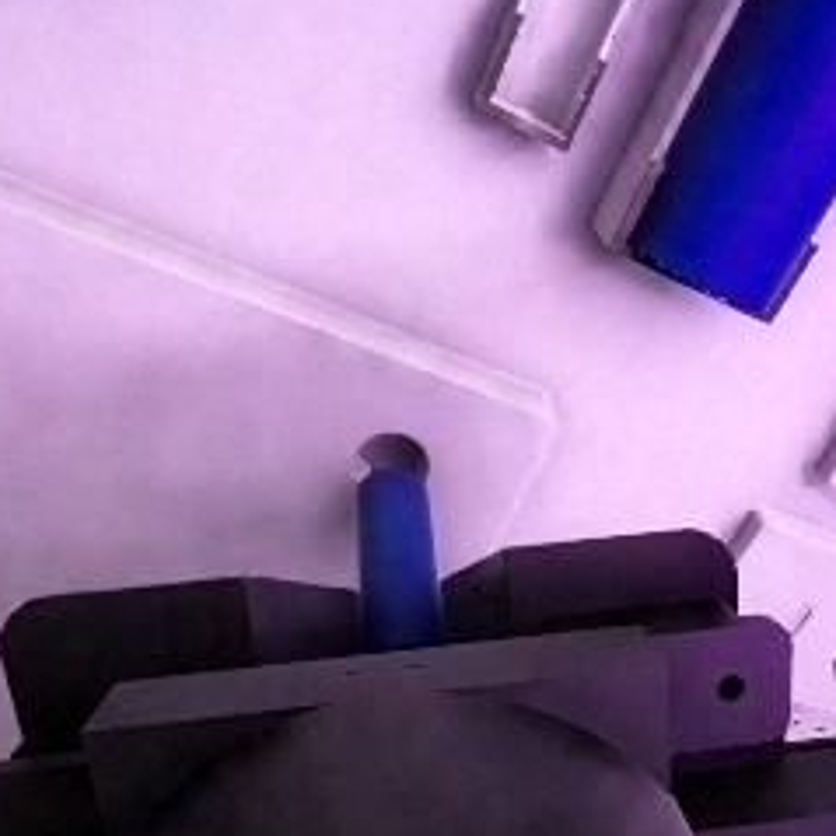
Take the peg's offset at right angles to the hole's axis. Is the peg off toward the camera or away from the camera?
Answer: away from the camera
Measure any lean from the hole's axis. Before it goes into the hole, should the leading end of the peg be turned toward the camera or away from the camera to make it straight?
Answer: away
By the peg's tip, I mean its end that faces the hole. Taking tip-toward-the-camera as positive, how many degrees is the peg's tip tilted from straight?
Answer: 12 degrees
